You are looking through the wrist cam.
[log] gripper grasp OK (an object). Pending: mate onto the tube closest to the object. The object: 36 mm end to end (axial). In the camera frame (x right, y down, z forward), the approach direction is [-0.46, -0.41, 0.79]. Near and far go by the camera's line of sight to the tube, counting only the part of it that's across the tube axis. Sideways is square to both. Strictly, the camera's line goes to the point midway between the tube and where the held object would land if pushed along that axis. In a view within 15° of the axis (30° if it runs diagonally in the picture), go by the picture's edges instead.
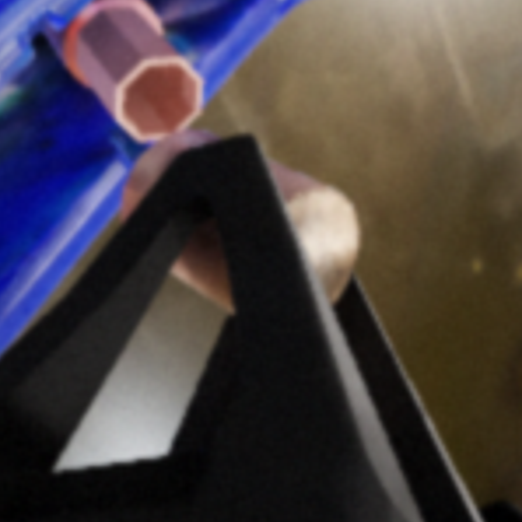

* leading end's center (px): (177, 193)
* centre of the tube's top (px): (160, 100)
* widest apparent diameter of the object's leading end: 137 px
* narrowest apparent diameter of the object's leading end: 102 px
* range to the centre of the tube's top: 18.7 cm
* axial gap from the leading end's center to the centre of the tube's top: 26.1 mm
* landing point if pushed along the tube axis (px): (134, 132)
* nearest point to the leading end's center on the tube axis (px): (206, 156)
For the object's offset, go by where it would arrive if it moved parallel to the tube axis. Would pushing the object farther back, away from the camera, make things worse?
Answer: Yes
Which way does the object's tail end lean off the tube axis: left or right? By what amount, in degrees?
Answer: right, 16.4°
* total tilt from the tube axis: 16.4°
